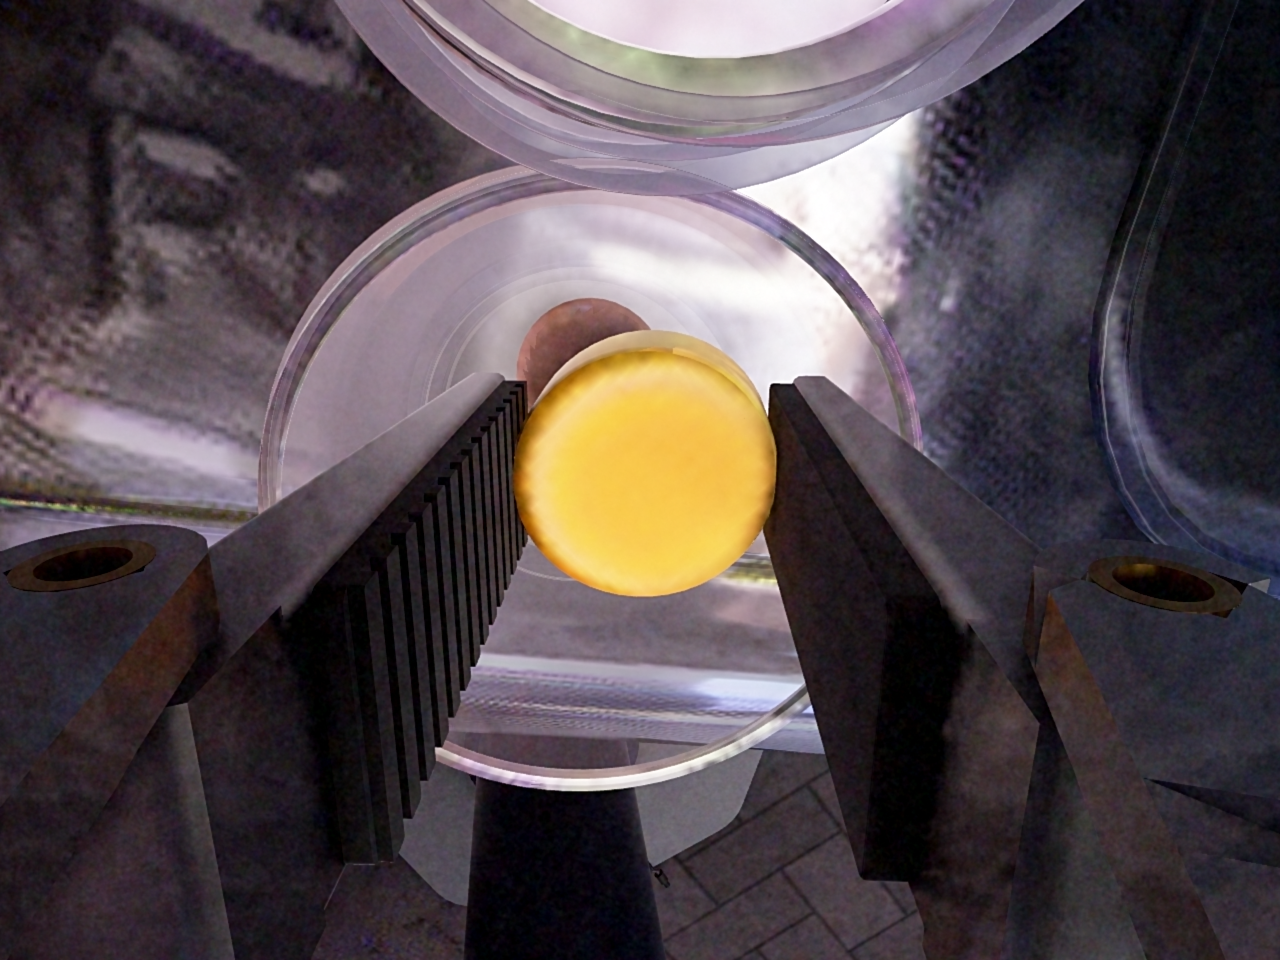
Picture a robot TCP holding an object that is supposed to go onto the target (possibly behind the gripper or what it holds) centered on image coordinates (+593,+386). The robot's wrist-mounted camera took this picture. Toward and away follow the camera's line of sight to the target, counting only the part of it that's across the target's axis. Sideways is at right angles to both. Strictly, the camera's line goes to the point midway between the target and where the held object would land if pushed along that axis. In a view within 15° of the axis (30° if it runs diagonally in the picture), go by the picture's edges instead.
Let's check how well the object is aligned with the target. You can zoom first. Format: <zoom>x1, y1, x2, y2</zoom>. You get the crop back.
<zoom>450, 280, 830, 660</zoom>
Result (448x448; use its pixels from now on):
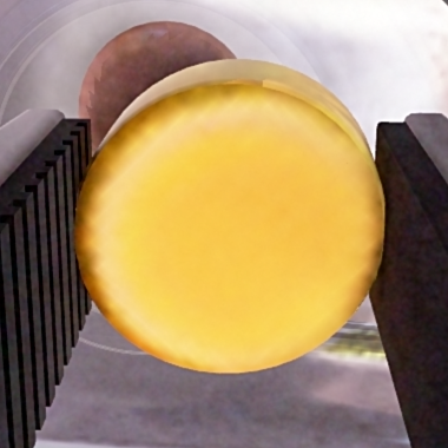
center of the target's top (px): (169, 125)
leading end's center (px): (232, 197)
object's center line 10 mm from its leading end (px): (231, 226)
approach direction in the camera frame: [-0.13, -0.34, 0.93]
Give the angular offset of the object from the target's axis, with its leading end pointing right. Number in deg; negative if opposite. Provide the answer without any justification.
8
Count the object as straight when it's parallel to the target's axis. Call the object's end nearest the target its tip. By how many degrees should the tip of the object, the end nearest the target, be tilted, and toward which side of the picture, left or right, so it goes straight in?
8° to the left
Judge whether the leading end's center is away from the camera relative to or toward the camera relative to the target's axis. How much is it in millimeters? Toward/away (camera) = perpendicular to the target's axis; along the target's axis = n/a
away, 4.6 mm
